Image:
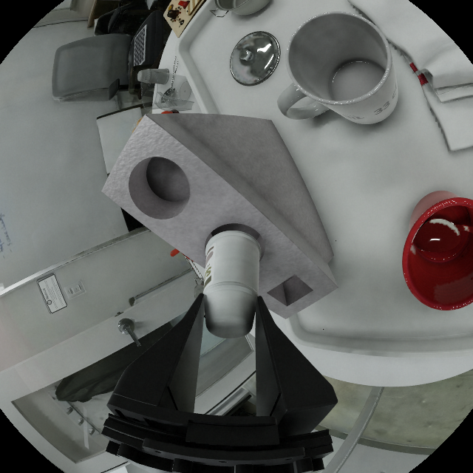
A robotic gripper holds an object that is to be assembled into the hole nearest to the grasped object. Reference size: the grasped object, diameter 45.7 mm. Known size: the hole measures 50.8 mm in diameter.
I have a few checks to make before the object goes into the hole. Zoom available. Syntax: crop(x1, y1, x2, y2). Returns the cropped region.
crop(150, 180, 310, 340)
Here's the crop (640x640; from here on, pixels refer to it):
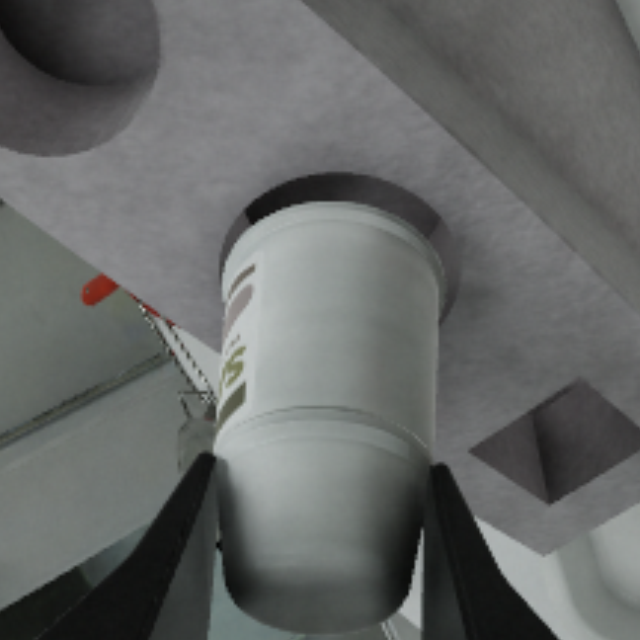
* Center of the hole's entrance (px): (339, 278)

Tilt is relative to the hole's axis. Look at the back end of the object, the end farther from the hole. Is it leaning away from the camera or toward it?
Away

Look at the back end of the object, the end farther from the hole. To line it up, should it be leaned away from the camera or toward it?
Toward it
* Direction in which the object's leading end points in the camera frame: [0.02, -0.63, 0.78]
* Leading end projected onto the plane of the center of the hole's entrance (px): (334, 278)
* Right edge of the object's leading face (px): (444, 292)
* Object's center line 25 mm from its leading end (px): (329, 381)
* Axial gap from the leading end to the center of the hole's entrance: 3.3 mm
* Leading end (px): (334, 288)

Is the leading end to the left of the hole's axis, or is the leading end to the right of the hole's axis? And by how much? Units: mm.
1.1 mm left

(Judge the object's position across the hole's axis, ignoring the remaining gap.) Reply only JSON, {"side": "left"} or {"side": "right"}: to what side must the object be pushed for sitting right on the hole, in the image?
{"side": "right"}
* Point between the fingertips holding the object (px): (328, 489)

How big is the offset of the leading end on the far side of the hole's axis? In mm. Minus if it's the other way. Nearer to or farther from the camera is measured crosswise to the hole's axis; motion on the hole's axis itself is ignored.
0.1
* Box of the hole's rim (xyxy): [219, 172, 461, 366]
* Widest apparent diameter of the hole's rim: 242 px
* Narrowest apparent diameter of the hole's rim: 193 px
